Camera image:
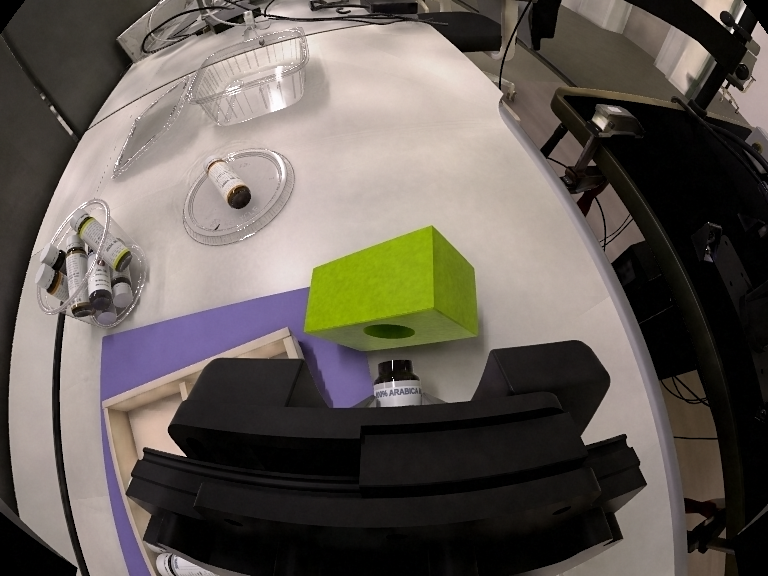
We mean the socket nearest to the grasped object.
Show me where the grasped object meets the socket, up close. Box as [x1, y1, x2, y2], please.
[340, 300, 470, 430]
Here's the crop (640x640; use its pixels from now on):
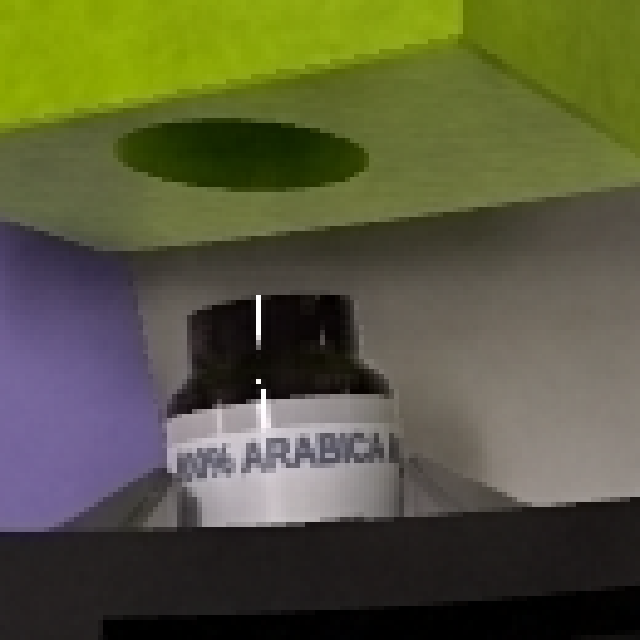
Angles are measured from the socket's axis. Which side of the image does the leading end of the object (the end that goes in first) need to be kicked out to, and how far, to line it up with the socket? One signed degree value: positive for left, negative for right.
-7.7°
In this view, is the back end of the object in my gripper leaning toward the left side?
No
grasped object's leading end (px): (271, 313)
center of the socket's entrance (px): (241, 158)
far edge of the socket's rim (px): (241, 190)
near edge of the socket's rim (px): (241, 120)
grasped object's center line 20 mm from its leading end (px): (289, 500)
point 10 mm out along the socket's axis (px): (237, 248)
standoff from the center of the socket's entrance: 16.6 mm
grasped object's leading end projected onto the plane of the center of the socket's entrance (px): (277, 162)
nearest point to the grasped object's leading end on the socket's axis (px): (234, 309)
